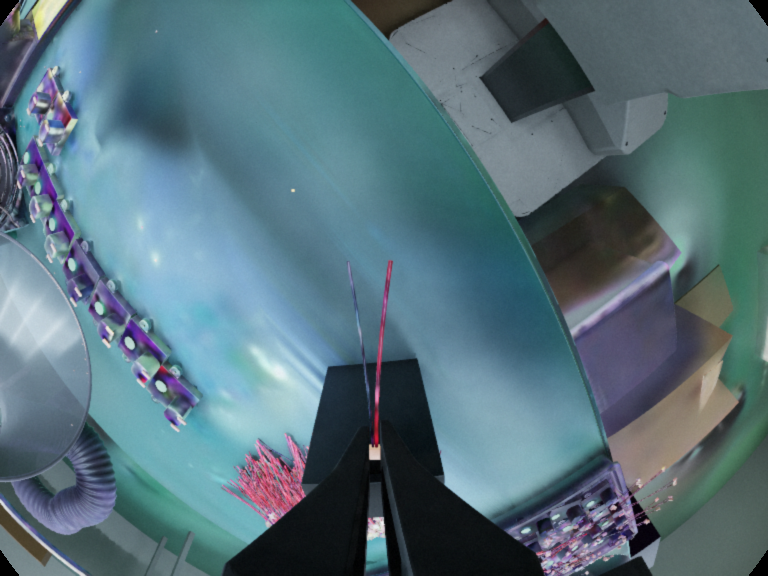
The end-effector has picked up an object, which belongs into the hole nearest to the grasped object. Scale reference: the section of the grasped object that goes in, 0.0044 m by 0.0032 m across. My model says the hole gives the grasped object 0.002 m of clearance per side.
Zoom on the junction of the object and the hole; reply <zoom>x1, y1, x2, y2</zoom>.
<zoom>310, 390, 420, 500</zoom>
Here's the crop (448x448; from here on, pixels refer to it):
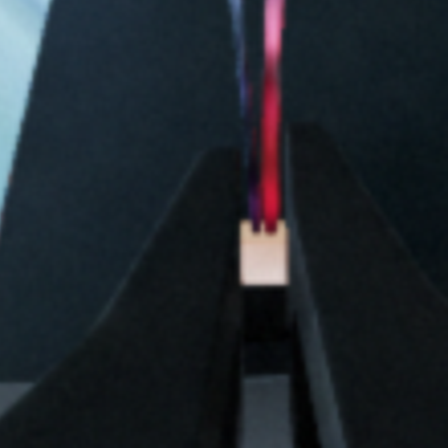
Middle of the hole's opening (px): (268, 314)
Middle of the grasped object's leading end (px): (265, 274)
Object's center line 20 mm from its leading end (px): (261, 111)
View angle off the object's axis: 43.2 deg
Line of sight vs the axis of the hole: 40.6 deg
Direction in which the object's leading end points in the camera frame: [0.00, 0.96, 0.28]
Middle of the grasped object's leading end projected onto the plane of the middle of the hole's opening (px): (274, 327)
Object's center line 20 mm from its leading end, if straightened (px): (237, 116)
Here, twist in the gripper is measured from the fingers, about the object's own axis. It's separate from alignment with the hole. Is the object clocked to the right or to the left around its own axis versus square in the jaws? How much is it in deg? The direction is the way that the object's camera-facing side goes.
Can't tell exactly from this view: somewhere between 14.0 deg left and 15.0 deg right. I'd look again from closer, or from another side.
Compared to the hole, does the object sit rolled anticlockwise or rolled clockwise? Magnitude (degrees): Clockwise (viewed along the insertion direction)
Hard to tell from this view: probably between 16.0 deg clockwise and 13.0 deg anticlockwise. I'd look again from closer, or from another side.
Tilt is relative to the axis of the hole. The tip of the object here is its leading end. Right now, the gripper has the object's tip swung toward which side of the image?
Left
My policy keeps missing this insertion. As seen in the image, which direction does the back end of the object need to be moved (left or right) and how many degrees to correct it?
Left, 5.8 degrees
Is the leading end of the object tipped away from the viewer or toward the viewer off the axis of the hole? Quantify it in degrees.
0.5 deg toward
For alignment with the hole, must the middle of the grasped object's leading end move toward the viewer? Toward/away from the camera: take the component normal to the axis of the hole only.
No
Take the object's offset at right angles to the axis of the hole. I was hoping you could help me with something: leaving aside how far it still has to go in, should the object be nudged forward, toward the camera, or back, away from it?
back
